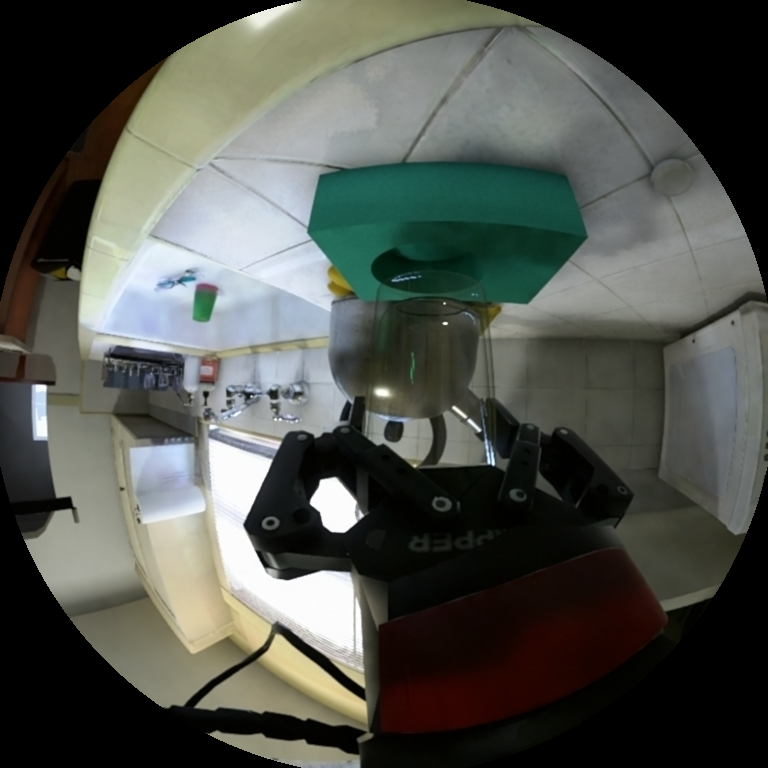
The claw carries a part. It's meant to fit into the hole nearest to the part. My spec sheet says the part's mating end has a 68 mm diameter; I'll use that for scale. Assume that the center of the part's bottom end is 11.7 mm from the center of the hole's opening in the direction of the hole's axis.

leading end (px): (430, 287)
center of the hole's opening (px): (428, 272)
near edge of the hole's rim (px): (427, 242)
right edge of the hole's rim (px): (484, 275)
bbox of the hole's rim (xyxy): [371, 242, 485, 293]
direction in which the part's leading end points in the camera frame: [0.02, -1.00, -0.03]
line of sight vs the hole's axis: 64°
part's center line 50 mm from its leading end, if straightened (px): (429, 370)
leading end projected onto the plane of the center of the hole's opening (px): (430, 270)

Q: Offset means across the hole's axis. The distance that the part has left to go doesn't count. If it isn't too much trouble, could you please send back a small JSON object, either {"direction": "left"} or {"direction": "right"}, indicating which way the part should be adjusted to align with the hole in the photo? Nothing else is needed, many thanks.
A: {"direction": "left"}

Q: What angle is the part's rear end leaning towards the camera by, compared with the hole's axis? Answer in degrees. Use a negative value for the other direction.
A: -4

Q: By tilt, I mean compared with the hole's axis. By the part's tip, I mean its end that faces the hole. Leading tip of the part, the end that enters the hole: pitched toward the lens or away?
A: Toward the lens

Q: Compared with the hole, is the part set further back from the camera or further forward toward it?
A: Further forward

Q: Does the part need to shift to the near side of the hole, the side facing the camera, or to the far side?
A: far
